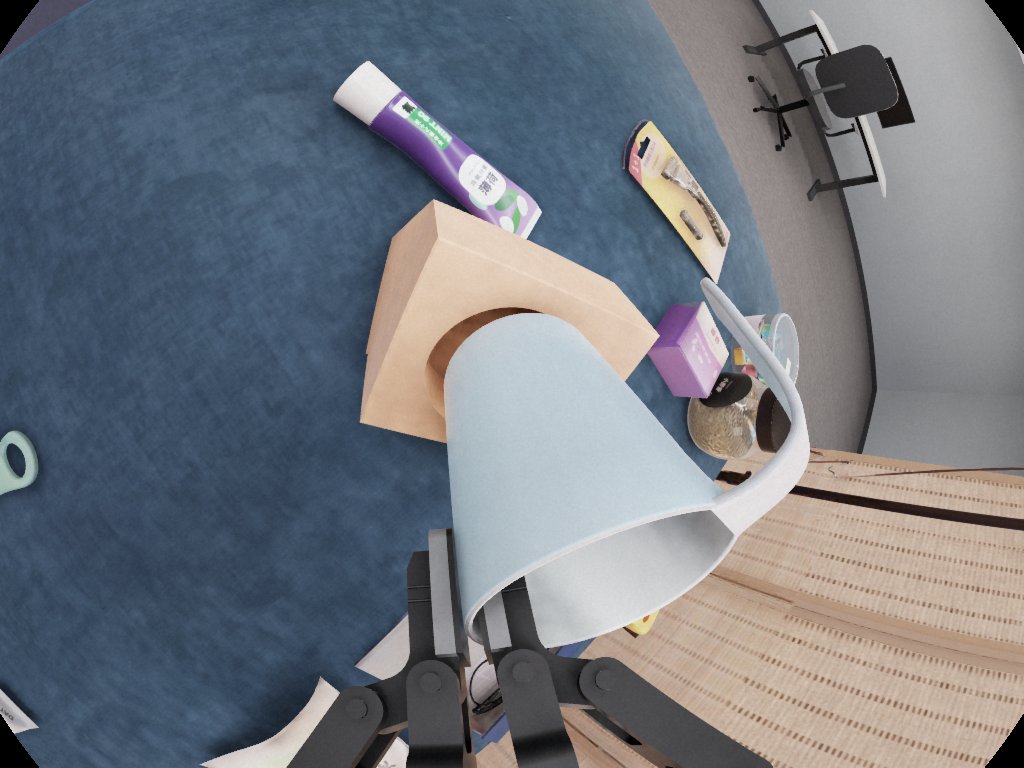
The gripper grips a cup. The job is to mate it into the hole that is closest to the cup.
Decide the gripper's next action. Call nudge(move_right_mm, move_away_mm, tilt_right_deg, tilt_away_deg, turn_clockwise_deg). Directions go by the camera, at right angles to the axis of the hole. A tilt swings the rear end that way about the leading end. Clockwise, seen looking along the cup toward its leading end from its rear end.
nudge(-6.5, 3.4, -3, 1, 0)
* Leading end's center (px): (519, 378)
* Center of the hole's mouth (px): (503, 376)
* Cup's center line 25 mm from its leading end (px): (535, 416)
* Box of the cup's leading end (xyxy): [444, 311, 589, 432]
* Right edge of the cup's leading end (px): (588, 353)
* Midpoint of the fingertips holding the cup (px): (464, 561)
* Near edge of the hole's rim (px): (481, 311)
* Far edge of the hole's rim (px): (520, 427)
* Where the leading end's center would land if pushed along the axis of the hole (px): (515, 366)
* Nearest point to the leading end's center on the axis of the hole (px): (506, 388)
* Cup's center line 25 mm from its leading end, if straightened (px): (532, 418)
